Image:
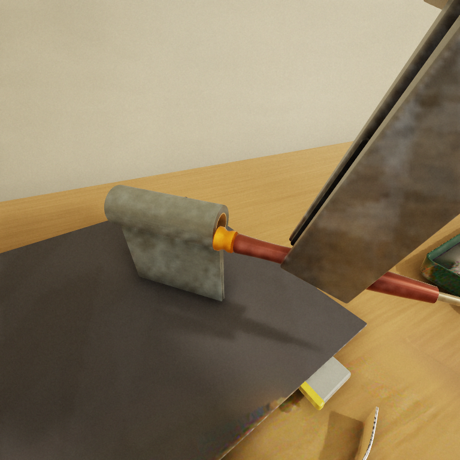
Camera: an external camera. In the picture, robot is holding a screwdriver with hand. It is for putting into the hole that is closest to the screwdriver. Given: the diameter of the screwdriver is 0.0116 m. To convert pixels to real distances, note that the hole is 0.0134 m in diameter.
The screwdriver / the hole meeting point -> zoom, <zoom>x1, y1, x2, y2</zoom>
<zoom>180, 170, 320, 310</zoom>
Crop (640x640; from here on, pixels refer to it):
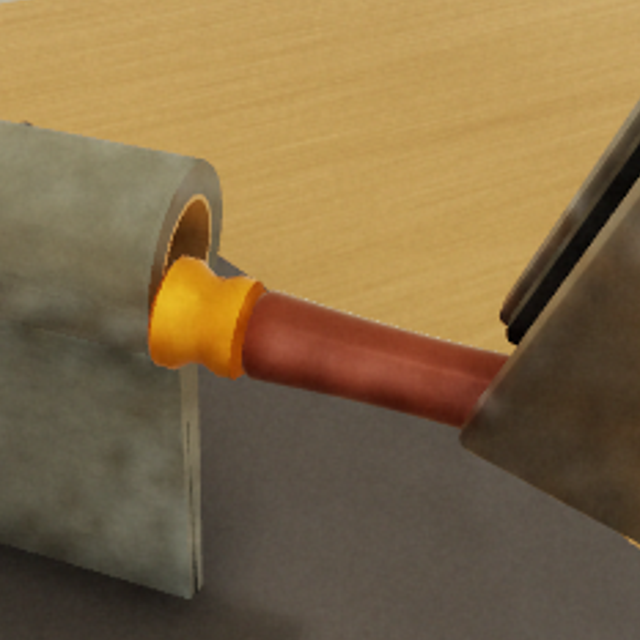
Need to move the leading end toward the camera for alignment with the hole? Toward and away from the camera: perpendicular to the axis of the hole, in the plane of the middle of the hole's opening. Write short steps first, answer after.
Leading end at (166,309), hole at (187,259)
Gap along the axis ≈ 1.4 mm
Pushed straight in, it lands at (154,306)
Its miss has a component of 21.8 px toward the camera
Scale that way ≈ 2.99 px/mm
Offset = 21.8 / 2.99 = 7.3 mm
So: No
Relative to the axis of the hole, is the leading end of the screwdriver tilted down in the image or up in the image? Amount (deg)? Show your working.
Leading end at (166,309)
30 mm back along its center line: (453,384)
If it were straight, that would be at (455,376)
The difference has a component of 8.2 px down in the image
At about 10.36 px/mm, that's 8.2 / 10.36 = 0.8 mm
Its rear end leans asin(0.8 / 30) = 2° that way, so its leading end points up in the image
So: 2° up
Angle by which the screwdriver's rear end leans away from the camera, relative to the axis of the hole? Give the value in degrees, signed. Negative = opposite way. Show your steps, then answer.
If it were straight, the screwdriver would be seen about 72° from end-on
It's seen about 72° from end-on
Its rear end leans 72 - 72 = 0°
So: 0
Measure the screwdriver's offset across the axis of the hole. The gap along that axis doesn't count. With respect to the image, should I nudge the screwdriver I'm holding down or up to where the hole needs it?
up
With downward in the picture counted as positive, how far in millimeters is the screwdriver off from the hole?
+5.6 mm
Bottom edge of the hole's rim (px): (173,319)
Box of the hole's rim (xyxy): [163, 199, 209, 319]
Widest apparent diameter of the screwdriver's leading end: 112 px
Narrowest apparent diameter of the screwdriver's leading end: 34 px
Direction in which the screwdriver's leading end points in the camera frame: [-0.93, -0.23, 0.27]
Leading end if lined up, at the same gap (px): (199,262)
